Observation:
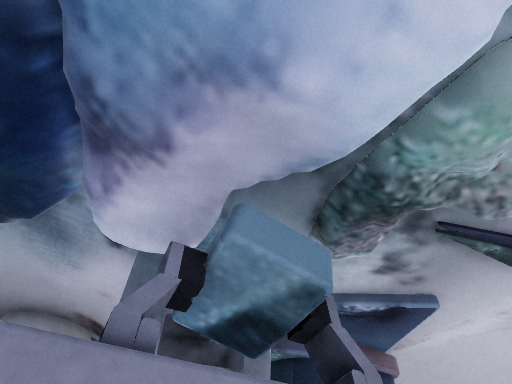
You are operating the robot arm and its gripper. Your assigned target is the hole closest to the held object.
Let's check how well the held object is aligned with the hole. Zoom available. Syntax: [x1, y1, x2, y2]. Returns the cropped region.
[120, 184, 320, 384]
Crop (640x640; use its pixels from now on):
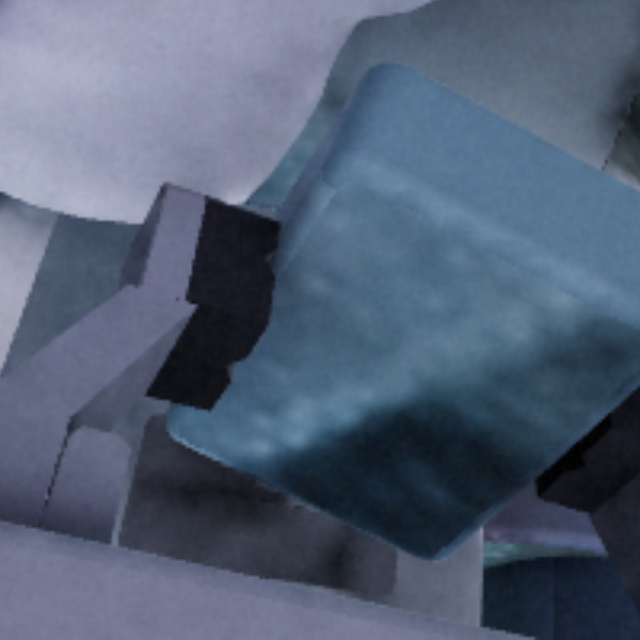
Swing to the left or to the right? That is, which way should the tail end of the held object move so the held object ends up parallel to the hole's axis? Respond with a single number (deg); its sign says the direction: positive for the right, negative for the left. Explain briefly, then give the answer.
Leading end at [317, 442]
50 mm back along its center line: [476, 245]
If it were straight, that would be at [434, 299]
The difference has a component of 47.2 px to the right
At about 7.92 px/mm, that's 47.2 / 7.92 = 6.0 mm
Its tail end leans asin(6.0 / 50) = 7° that way, so its leading end points to the left
So: -7
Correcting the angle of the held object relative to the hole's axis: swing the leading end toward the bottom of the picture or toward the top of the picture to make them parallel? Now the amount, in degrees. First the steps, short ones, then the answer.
Leading end at [317, 442]
50 mm back along its center line: [476, 245]
If it were straight, that would be at [434, 299]
The difference has a component of 67.0 px toward the top of the picture
At about 7.61 px/mm, that's 67.0 / 7.61 = 8.8 mm
Its tail end leans asin(8.8 / 50) = 10° that way, so its leading end points toward the bottom of the picture
So: up, 10 degrees
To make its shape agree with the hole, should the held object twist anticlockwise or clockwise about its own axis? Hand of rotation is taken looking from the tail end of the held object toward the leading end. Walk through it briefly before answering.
Across its leading end, its midline runs from [188, 378] to [443, 505]
Matched to the hole, that would run from [178, 407] to [446, 474]
So it's rolled about 13° clockwise
So: anticlockwise
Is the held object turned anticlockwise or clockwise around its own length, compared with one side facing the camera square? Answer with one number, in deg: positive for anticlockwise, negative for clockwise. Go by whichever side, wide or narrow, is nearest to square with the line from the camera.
18
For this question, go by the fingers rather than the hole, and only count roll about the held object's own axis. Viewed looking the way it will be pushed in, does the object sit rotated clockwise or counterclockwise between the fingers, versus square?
clockwise
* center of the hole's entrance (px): [270, 503]
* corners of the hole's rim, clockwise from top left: [149, 411], [404, 460], [394, 598], [113, 553]
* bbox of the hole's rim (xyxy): [113, 411, 404, 598]
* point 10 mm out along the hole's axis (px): [284, 486]
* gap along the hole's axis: 32.4 mm
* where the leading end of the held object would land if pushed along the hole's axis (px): [267, 504]
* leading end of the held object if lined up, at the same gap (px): [320, 441]
